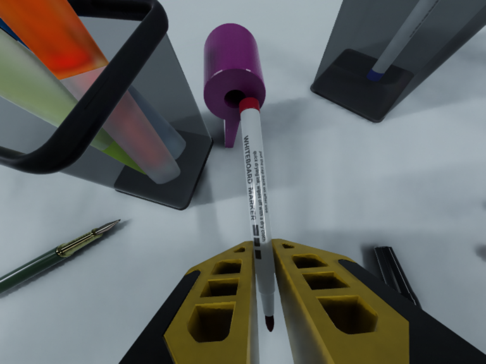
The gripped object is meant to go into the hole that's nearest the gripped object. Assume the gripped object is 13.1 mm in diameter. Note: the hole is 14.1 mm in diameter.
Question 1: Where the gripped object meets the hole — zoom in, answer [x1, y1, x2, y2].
[180, 80, 290, 190]
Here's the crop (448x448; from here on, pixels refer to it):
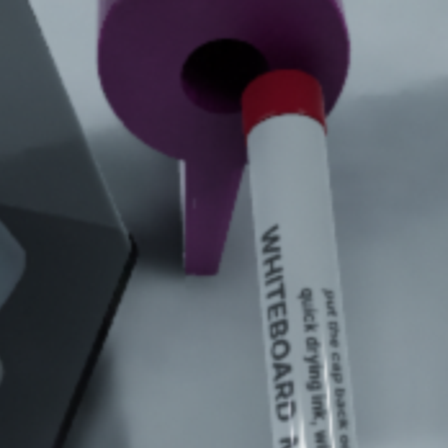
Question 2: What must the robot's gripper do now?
Tilt the gripped object's tail end 11° nearer to the camera, pivoting on its leading end. Move the gripped object 8 mm to the left and 3 mm nearer to the camera. Then push it straight in.
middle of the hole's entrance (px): (225, 78)
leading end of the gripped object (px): (281, 96)
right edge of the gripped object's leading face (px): (322, 91)
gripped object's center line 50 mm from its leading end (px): (310, 402)
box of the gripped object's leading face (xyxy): [241, 67, 322, 121]
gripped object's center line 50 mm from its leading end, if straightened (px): (318, 383)
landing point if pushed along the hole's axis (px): (280, 87)
